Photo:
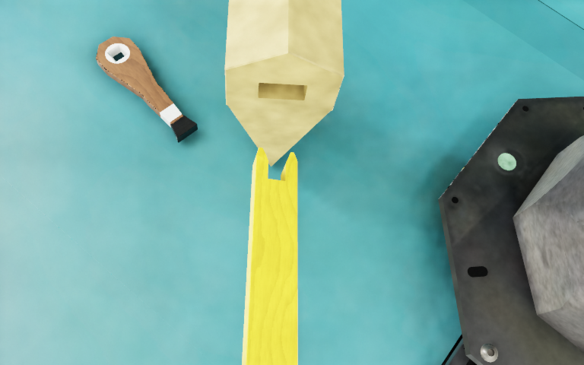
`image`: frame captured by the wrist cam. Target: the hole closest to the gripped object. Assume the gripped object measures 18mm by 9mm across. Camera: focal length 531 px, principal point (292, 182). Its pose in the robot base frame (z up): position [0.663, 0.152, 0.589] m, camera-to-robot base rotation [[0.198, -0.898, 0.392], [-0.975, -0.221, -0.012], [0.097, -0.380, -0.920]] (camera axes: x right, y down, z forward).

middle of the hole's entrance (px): (282, 91)
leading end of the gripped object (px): (275, 153)
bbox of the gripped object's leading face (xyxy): [255, 146, 295, 161]
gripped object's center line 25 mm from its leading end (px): (273, 202)
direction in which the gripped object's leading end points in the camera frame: [0.00, -0.84, 0.55]
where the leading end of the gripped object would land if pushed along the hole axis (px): (276, 94)
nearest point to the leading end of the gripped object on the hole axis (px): (281, 151)

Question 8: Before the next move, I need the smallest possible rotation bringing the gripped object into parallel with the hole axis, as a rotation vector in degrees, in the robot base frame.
[2, -10, 1]

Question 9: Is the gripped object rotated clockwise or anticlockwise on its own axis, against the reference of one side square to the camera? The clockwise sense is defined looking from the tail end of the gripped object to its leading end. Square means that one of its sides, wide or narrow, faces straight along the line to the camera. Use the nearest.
clockwise

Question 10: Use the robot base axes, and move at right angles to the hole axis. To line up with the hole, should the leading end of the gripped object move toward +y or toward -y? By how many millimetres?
3 mm -y

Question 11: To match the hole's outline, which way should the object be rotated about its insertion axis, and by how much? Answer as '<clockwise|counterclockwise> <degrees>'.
counterclockwise 8

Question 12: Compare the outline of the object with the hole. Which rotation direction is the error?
Clockwise

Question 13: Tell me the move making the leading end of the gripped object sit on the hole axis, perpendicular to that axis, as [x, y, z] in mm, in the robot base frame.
[0.5, -2.6, 2.4]

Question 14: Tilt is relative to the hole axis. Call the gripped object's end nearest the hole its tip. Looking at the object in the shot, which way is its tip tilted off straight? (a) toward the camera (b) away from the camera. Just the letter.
b

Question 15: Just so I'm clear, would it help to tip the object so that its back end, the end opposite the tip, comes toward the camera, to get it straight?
No

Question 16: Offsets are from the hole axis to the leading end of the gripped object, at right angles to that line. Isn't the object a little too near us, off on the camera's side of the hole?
No

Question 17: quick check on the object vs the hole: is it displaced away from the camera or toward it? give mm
away from the camera, 2 mm

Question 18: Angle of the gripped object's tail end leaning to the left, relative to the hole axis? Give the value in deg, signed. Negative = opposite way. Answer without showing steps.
0

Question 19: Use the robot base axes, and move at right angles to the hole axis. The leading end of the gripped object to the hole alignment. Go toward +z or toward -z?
+z
